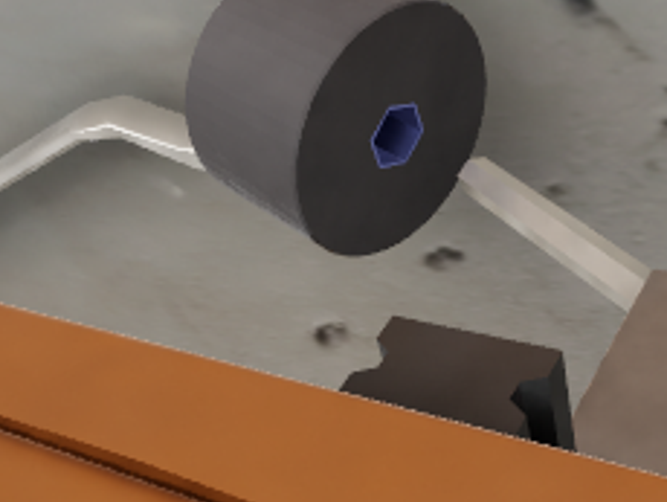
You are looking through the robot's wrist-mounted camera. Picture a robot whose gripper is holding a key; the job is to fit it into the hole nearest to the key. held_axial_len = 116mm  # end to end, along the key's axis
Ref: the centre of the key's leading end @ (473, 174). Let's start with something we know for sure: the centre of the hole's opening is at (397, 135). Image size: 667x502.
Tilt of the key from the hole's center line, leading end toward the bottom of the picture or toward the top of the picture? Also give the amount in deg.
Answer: Up, 5 degrees

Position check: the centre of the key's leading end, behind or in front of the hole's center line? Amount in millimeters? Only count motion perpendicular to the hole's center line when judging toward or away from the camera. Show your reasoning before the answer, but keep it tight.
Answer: Leading end at (473, 174), hole at (397, 135)
Gap along the axis ≈ 13.2 mm
Pushed straight in, it lands at (422, 148)
Its miss has a component of 28.0 px away from the viewer
Scale that way ≈ 3.28 px/mm
Offset = 28.0 / 3.28 = 8.5 mm
Answer: Behind, 8.5 mm

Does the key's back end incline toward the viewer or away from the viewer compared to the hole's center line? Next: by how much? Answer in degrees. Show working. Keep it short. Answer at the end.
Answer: If it were straight, the key would be seen about 56° from end-on
It's seen about 42° from end-on
Its back end leans 56 - 42 = 14° toward the viewer, so its leading end points away from the viewer
Answer: Toward, 14 degrees

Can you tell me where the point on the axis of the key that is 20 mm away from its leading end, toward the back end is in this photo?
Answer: (539, 218)

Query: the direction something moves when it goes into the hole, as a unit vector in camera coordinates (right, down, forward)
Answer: [-0.67, -0.45, 0.58]
